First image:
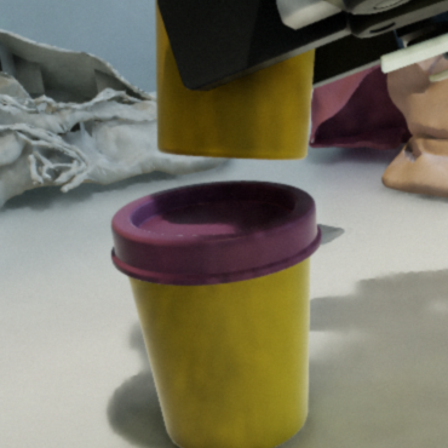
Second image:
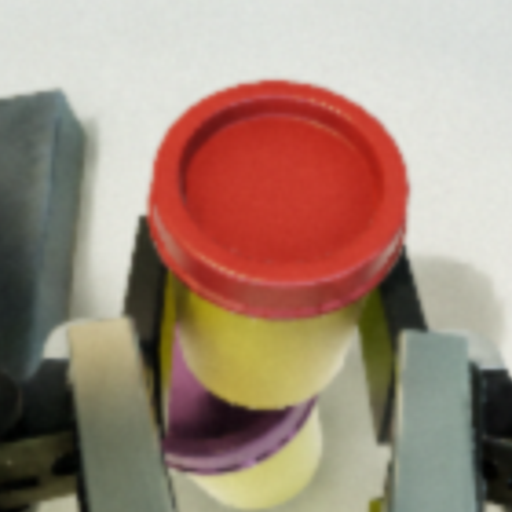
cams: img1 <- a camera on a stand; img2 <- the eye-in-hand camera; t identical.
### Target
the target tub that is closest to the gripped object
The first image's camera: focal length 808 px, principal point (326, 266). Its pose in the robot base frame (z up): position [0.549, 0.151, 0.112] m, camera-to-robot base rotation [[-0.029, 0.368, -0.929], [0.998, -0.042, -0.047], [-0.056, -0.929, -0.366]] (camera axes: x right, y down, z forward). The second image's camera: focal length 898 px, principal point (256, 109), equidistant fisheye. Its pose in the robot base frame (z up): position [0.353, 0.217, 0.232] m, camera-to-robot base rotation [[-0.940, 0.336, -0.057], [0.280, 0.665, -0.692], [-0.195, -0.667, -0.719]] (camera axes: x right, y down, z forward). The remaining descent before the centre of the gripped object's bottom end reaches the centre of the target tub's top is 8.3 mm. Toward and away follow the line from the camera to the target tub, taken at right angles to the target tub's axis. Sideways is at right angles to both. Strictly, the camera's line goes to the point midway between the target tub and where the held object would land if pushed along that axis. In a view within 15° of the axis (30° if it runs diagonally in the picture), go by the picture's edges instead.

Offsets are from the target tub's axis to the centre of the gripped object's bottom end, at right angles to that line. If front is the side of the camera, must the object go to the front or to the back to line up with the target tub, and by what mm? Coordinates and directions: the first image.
To the front, 13.3 mm.
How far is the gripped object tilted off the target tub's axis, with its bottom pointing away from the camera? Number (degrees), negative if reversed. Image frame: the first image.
-12
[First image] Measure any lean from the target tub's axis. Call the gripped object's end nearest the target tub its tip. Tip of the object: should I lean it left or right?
Right.
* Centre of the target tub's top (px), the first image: (214, 206)
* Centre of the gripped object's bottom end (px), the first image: (232, 156)
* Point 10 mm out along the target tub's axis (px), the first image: (209, 164)
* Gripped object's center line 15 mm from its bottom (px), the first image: (234, 93)
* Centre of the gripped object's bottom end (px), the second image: (263, 333)
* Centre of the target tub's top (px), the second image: (207, 359)
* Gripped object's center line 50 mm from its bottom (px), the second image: (279, 198)
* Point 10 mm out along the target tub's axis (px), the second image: (196, 338)
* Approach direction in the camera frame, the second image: [0.19, 0.67, 0.72]
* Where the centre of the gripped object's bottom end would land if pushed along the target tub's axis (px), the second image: (270, 350)
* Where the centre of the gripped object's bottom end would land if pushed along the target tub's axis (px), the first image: (236, 189)
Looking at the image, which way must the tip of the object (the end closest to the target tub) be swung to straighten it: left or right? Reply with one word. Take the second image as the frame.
right
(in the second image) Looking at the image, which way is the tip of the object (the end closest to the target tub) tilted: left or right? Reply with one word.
left
